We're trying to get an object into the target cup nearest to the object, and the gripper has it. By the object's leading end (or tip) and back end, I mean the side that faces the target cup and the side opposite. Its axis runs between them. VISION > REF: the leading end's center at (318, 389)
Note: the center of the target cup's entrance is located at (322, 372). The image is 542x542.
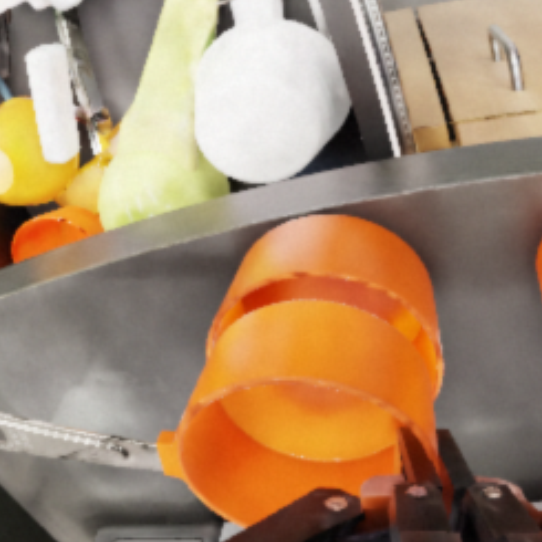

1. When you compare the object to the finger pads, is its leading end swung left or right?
right
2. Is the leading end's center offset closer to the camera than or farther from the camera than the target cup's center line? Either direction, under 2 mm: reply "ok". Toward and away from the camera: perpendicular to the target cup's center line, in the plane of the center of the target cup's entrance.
closer
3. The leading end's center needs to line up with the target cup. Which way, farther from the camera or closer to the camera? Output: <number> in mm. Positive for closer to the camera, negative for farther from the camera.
-19.2
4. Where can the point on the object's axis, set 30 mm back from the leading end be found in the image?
(305, 464)
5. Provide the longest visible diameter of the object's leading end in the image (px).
224 px
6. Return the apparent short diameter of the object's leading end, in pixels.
160 px
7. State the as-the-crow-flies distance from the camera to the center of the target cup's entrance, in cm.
21.7 cm
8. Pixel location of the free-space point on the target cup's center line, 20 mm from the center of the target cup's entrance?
(316, 411)
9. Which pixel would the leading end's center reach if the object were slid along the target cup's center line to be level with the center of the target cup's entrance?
(327, 332)
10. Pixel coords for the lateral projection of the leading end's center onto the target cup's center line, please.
(313, 429)
